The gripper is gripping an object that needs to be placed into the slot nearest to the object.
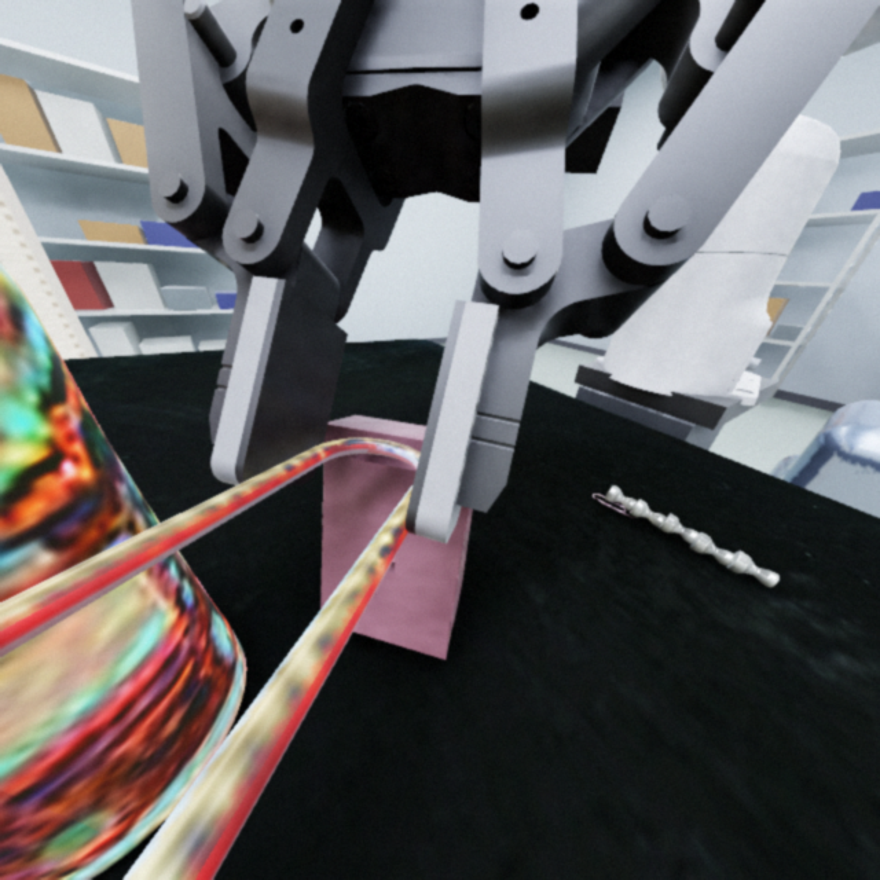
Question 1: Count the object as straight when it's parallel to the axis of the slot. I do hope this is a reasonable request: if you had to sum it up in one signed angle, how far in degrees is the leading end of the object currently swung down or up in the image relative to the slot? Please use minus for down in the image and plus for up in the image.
+6°
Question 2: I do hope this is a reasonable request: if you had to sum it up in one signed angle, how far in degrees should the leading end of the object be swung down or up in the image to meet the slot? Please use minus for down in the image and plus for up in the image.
-6°
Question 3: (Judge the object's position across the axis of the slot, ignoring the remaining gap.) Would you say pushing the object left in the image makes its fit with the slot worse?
No
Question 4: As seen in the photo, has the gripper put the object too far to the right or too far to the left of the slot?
It has put it too far to the right.
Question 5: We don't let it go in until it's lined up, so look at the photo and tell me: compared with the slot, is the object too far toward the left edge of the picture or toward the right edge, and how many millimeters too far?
Toward the right edge, 0.8 mm
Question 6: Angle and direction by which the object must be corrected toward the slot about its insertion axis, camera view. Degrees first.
4° counterclockwise
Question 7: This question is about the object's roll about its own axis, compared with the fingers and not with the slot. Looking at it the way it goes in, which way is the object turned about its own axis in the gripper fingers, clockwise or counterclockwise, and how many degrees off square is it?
2° clockwise
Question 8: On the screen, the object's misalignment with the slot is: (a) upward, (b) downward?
(a) upward
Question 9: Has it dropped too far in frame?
No
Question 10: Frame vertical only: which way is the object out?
Toward the top
